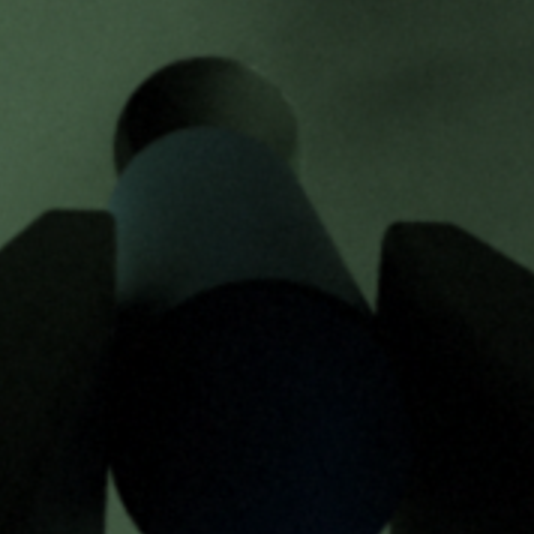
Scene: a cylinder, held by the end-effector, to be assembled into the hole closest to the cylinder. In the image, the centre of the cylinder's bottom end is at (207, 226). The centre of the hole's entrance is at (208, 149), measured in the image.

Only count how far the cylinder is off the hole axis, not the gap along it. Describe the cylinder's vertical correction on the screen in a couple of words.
Move it up
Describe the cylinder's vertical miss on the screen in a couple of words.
Too far down
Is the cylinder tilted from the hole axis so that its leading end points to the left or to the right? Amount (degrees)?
Left, 5°
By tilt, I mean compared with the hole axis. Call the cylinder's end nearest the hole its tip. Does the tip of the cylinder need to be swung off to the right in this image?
Yes.
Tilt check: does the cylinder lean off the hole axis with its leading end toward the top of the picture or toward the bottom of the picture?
Down
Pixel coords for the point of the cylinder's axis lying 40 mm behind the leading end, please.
(248, 378)
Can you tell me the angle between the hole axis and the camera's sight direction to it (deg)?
12°
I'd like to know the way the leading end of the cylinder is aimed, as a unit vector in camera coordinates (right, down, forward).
[-0.05, 0.00, 1.00]
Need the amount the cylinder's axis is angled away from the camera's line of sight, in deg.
12°
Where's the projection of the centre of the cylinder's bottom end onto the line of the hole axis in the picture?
(202, 206)
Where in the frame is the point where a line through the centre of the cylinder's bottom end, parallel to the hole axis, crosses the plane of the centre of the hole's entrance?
(213, 167)
